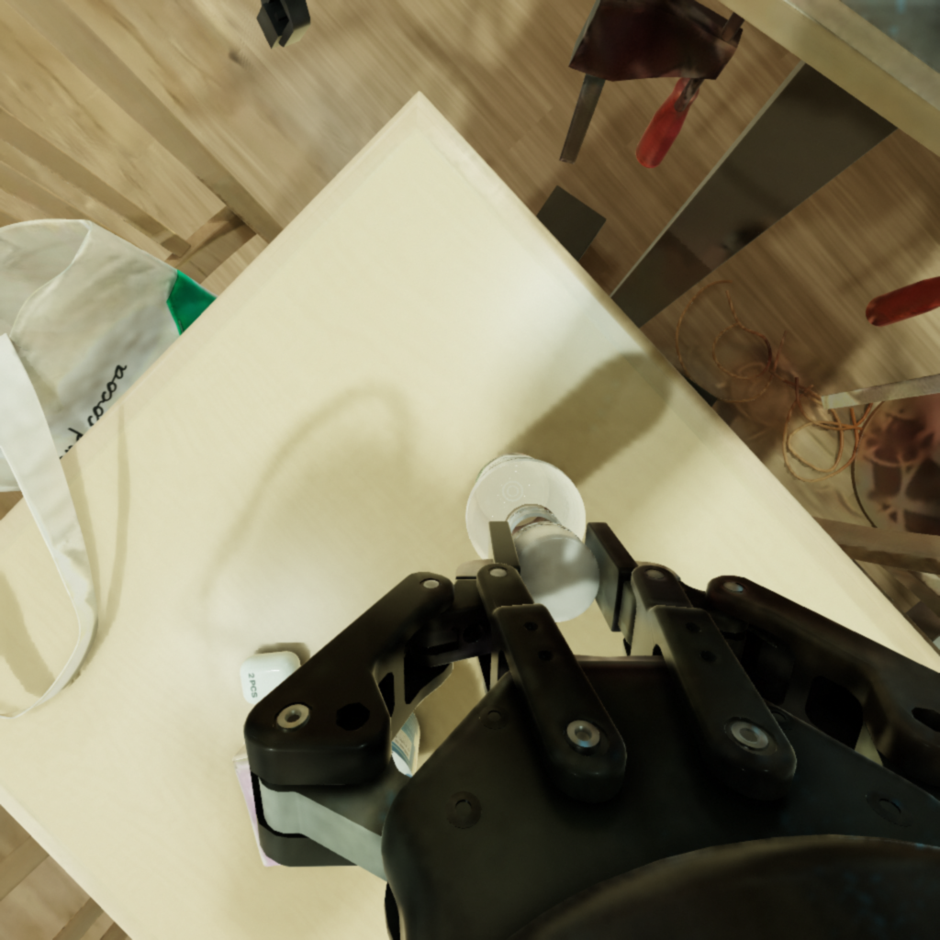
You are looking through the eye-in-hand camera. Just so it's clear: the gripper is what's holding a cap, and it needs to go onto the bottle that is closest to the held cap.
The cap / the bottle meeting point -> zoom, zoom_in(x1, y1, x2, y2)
zoom_in(460, 460, 640, 640)
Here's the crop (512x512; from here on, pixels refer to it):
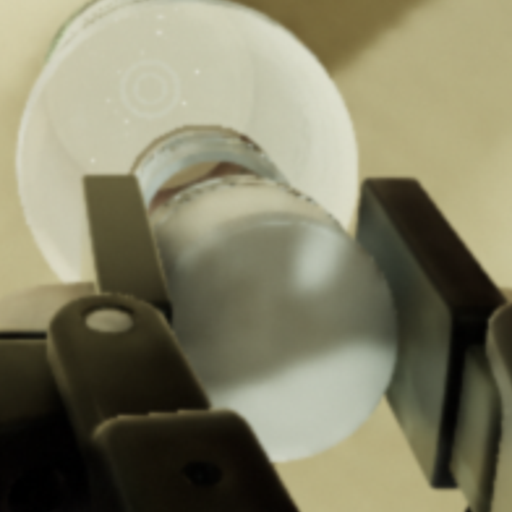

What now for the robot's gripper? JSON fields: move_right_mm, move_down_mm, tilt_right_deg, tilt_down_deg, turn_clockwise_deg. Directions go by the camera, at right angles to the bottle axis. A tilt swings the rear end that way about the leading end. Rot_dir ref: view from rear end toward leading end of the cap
{"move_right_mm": -1.1, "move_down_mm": -3.9, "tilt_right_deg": -3, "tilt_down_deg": 3, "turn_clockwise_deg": 0}

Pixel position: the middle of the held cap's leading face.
[239, 295]

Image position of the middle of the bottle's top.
[215, 232]

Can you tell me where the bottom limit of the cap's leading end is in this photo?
[239, 415]

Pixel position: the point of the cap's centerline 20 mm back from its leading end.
[269, 331]

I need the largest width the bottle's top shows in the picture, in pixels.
167 px

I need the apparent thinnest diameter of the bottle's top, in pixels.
163 px

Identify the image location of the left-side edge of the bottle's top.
[131, 231]

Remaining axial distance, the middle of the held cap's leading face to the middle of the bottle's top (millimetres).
Hard to tell from nearly end-on: roughly 5 to 26 mm. A look from the side would settle it.

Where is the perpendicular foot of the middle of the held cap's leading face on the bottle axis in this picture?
[231, 266]

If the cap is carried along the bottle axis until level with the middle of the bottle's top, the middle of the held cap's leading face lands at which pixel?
[222, 257]
